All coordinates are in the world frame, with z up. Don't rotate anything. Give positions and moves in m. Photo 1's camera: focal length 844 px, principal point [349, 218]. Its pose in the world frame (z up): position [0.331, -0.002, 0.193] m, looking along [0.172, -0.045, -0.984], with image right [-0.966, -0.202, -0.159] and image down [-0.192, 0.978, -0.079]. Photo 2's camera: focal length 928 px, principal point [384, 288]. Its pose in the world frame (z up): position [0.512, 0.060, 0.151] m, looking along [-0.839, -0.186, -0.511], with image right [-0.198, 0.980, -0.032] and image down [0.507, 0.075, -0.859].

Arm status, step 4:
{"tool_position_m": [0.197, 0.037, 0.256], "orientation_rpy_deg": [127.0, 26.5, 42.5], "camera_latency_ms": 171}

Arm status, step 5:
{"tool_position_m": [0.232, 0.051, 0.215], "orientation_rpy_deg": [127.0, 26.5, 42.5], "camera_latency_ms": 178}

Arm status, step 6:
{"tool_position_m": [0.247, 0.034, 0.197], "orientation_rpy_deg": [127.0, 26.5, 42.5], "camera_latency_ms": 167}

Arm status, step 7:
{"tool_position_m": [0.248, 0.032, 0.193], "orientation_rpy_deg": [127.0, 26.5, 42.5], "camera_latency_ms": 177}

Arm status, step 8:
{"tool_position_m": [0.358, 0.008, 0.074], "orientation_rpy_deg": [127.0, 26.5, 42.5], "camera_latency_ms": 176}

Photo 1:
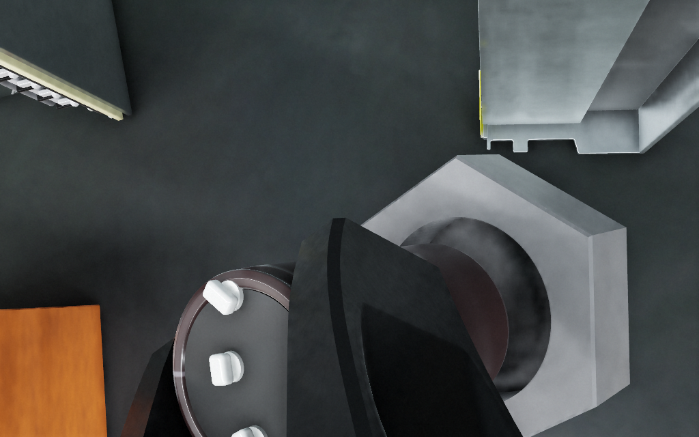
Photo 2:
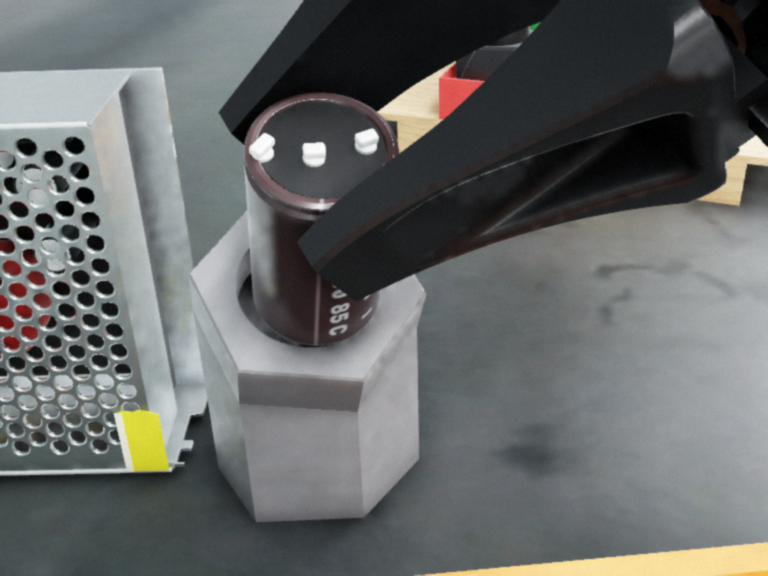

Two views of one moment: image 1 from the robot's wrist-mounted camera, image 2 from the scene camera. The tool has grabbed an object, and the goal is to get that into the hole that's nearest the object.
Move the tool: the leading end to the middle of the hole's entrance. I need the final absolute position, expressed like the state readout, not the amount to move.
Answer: [0.354, 0.005, 0.074]
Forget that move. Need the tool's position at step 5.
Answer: [0.232, 0.051, 0.215]
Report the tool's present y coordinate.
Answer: 0.008 m
